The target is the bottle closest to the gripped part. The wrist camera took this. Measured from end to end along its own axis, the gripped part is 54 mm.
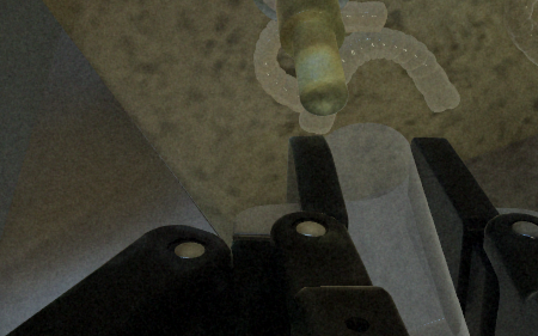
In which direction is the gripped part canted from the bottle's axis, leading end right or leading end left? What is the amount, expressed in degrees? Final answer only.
Left, 1°
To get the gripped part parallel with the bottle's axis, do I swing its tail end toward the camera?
No
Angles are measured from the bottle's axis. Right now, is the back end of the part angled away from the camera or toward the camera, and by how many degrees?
Toward the camera, 2 degrees
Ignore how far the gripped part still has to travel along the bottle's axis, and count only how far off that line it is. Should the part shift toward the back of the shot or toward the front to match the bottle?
Toward the back
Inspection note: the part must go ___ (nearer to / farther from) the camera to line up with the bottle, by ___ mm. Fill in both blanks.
Farther from, 6 mm
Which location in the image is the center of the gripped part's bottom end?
(361, 162)
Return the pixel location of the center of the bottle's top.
(324, 99)
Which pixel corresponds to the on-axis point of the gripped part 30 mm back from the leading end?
(388, 271)
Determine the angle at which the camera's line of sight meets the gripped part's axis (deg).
40°
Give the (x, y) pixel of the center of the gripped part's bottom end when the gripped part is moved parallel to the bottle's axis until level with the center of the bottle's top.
(342, 75)
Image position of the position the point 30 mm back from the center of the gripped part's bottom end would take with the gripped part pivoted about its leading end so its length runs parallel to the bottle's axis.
(386, 276)
